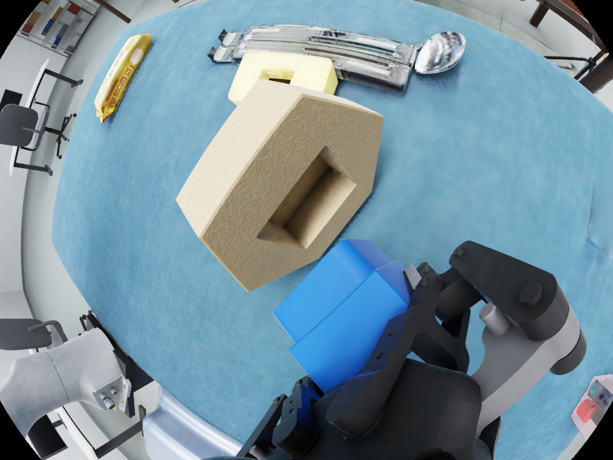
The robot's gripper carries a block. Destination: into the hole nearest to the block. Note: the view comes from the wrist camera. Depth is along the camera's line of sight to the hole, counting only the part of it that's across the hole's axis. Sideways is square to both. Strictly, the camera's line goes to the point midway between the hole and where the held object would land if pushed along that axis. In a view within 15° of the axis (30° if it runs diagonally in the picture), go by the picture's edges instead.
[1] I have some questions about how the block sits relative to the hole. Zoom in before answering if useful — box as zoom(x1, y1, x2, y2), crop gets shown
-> zoom(110, 80, 450, 420)
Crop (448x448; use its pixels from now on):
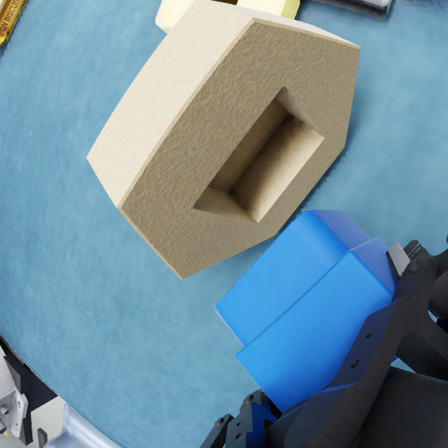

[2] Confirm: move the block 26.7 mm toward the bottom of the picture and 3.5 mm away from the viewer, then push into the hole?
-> No. That move goes the wrong way. Tilt the block's tail end 4.6 deg toward the top of the picture and 3.5 deg toward the viewer, pivoting on its leading end. Twist it 7.1 deg clockwise, as seen from its tail end. Move the block 26.7 mm toward the top of the picture and 3.5 mm away from the viewer. Then slide it straight in.
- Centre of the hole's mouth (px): (268,166)
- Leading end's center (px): (284,257)
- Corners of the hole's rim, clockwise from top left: (284,85), (325,137), (258,223), (191,208)
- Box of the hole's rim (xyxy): [191, 85, 325, 223]
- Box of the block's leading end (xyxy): [206, 208, 346, 313]
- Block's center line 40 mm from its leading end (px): (345,325)
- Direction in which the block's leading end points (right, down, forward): [-0.62, -0.68, 0.39]
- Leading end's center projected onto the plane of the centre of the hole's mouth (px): (230,204)
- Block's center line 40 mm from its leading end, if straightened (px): (350,320)
